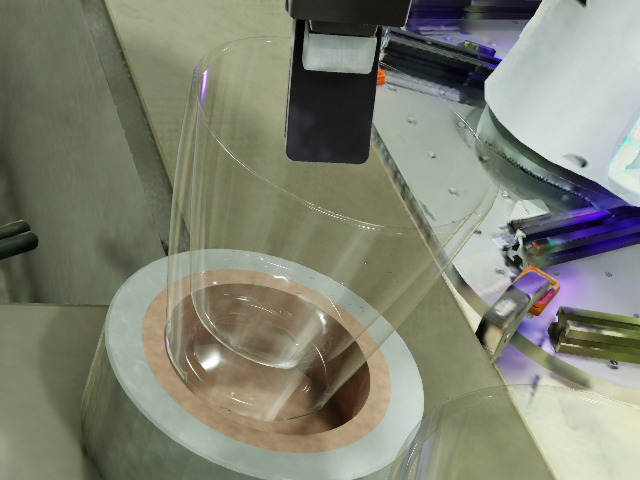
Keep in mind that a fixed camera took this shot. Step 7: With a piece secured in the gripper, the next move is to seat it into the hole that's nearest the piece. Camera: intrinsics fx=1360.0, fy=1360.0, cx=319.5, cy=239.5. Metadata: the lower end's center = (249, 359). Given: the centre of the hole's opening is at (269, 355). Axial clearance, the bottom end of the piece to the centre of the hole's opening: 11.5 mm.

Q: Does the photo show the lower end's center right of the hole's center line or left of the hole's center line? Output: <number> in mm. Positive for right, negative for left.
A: -4.5
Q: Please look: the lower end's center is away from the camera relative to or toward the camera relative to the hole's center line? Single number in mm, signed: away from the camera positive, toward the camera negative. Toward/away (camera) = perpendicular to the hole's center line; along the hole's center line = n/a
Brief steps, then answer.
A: Lower end at (249, 359), hole at (269, 355)
Gap along the axis ≈ 11.5 mm
Pushed straight in, it lands at (237, 389)
Its miss has a component of 43.6 px toward the camera
Scale that way ≈ 2.41 px/mm
Offset = 43.6 / 2.41 = 18.1 mm
Answer: -18.1
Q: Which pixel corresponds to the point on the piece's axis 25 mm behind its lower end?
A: (280, 289)
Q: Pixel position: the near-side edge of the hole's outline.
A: (242, 424)
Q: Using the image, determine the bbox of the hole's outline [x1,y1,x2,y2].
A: [164, 283, 370, 434]
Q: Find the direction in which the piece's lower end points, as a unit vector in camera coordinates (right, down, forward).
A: [-0.34, 0.75, 0.56]
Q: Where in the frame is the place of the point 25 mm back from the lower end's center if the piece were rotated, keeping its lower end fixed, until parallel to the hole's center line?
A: (277, 288)
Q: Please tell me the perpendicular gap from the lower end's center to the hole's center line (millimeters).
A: 18.6 mm
